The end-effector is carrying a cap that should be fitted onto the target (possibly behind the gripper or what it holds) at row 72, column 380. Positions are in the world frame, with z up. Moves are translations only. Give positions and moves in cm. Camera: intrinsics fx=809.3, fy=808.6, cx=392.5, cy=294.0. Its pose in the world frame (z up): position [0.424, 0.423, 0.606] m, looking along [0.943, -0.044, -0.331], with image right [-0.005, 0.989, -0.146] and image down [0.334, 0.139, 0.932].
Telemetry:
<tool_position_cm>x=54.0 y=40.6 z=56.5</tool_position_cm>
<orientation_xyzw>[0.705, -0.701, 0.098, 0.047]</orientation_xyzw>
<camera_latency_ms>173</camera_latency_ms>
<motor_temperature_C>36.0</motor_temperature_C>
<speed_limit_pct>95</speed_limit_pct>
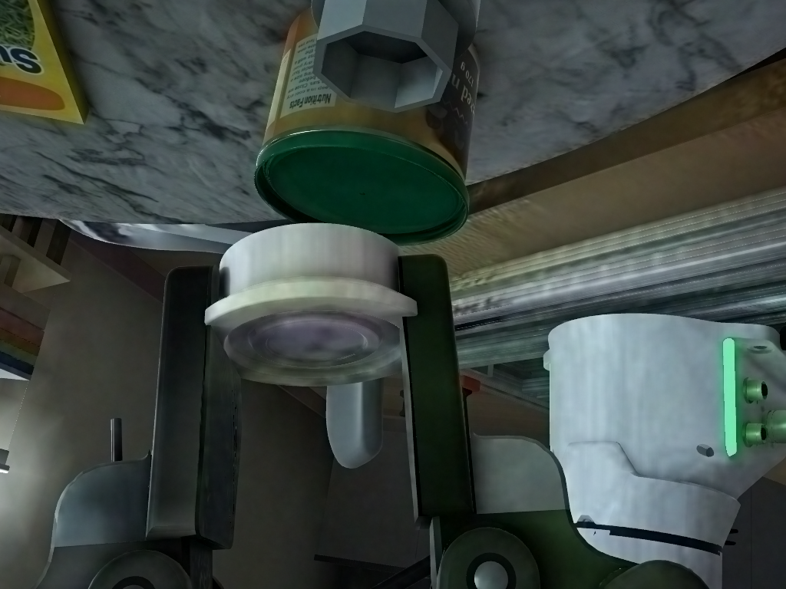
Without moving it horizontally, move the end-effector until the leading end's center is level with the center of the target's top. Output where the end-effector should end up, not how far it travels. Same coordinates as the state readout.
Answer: x=54.0 y=40.6 z=53.0

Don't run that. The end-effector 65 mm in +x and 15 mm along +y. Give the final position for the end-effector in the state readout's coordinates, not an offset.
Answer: x=60.5 y=42.1 z=56.5

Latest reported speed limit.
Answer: 95%
